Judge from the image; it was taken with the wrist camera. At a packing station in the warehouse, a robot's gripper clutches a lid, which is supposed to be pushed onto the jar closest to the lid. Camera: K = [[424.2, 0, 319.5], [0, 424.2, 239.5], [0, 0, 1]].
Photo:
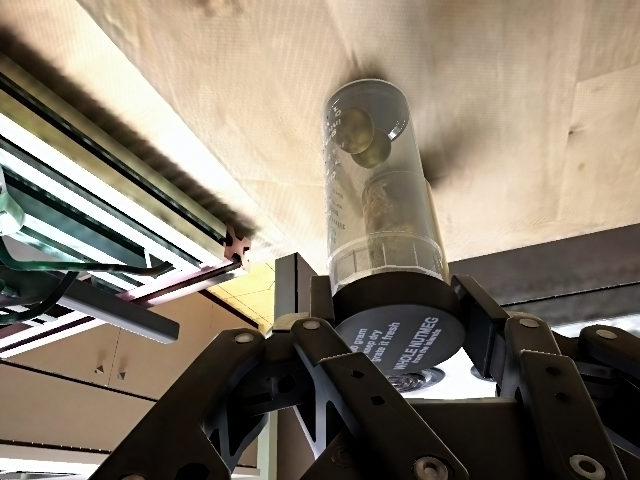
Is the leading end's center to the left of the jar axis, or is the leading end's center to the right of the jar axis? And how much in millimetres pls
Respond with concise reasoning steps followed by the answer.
Leading end at (391, 312), jar at (387, 292)
Gap along the axis ≈ 8.3 mm
Pushed straight on, it lands at (388, 292)
Its miss has a component of 1.1 px to the right
Scale that way ≈ 2.59 px/mm
Offset = 1.1 / 2.59 = 0.4 mm
=> Right, 0.4 mm
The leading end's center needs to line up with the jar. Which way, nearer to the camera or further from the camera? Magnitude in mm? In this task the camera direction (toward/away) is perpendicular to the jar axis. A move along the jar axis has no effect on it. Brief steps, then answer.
Leading end at (391, 312), jar at (387, 292)
Gap along the axis ≈ 8.3 mm
Pushed straight on, it lands at (388, 292)
Its miss has a component of 0.4 px further from the camera
Scale that way ≈ 1.08 px/mm
Offset = 0.4 / 1.08 = 0.4 mm
=> Nearer, 0.4 mm
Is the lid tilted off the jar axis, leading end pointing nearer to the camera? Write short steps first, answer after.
If it were straight, the lid would be seen about 68° from end-on
It's seen about 57° from end-on
Its rear end leans 68 - 57 = 11° nearer to the camera, so its leading end points further from the camera
=> No
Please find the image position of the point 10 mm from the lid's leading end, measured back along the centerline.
(394, 335)
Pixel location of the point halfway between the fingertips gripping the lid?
(387, 295)
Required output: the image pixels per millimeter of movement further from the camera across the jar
1.1
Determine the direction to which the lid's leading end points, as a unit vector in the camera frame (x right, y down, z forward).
[0.00, -0.73, 0.69]
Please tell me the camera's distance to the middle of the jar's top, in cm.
16.9 cm
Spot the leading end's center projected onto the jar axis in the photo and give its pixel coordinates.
(390, 312)
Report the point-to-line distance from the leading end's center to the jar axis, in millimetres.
0.6 mm
